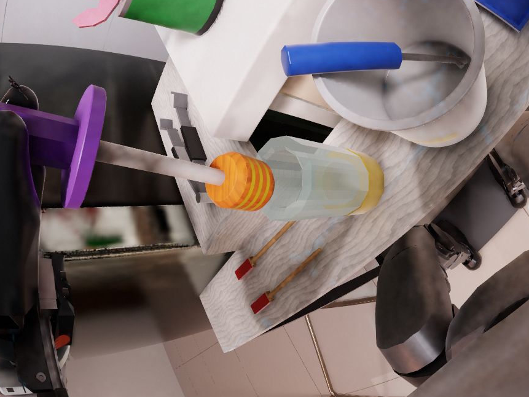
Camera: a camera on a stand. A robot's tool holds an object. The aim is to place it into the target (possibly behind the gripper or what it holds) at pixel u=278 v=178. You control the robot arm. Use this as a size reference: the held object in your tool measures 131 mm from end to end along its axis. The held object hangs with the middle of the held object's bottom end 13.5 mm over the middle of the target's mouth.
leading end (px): (258, 186)
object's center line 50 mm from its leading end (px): (173, 167)
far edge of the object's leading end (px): (242, 185)
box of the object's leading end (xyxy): [242, 164, 276, 209]
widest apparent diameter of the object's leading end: 45 px
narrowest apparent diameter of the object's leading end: 33 px
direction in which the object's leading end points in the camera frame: [0.65, 0.12, 0.75]
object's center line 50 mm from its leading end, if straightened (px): (164, 185)
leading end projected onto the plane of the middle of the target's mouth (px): (277, 187)
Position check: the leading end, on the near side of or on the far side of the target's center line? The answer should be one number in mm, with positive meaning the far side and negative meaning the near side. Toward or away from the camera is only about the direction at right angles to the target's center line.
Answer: 0
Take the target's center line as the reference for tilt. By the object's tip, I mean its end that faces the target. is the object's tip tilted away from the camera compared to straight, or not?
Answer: yes
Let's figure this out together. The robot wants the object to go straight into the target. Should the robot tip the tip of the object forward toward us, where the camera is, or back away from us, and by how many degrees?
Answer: Forward toward us, 8 degrees.
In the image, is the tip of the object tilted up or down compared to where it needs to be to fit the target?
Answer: down
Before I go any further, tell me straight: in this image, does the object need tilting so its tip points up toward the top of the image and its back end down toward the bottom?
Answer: Yes
